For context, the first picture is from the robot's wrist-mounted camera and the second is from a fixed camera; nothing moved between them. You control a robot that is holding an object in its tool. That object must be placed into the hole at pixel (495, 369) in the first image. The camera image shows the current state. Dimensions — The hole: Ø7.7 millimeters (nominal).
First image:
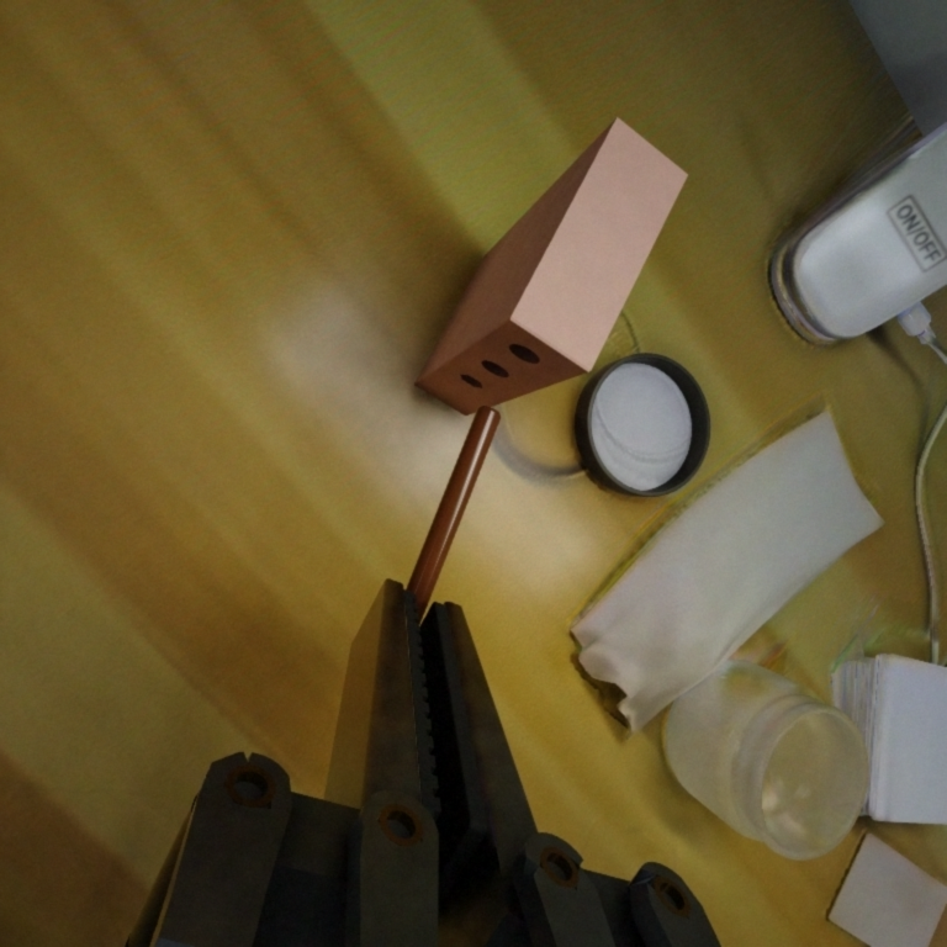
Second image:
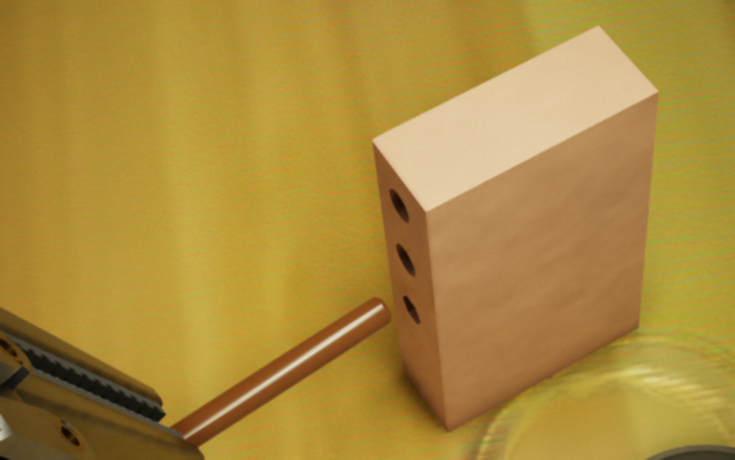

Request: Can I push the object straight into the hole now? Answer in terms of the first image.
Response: No. Tilt the object's back end 6° left, pivoting on its leading end. Move the object 3.8 mm left and 5.5 mm closer to the camera. Then guide it straight in.
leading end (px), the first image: (490, 410)
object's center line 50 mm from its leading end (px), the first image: (417, 594)
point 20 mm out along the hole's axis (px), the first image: (458, 438)
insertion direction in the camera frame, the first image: [0.45, -0.88, 0.17]
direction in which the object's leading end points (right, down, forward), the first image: [0.36, -0.92, 0.16]
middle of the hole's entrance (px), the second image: (405, 260)
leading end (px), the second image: (384, 308)
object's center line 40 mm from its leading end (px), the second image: (220, 413)
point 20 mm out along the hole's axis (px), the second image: (320, 304)
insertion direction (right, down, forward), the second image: [0.87, -0.45, 0.23]
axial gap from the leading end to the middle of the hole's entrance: 8.4 mm
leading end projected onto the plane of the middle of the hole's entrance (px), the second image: (419, 289)
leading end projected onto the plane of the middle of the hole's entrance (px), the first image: (505, 382)
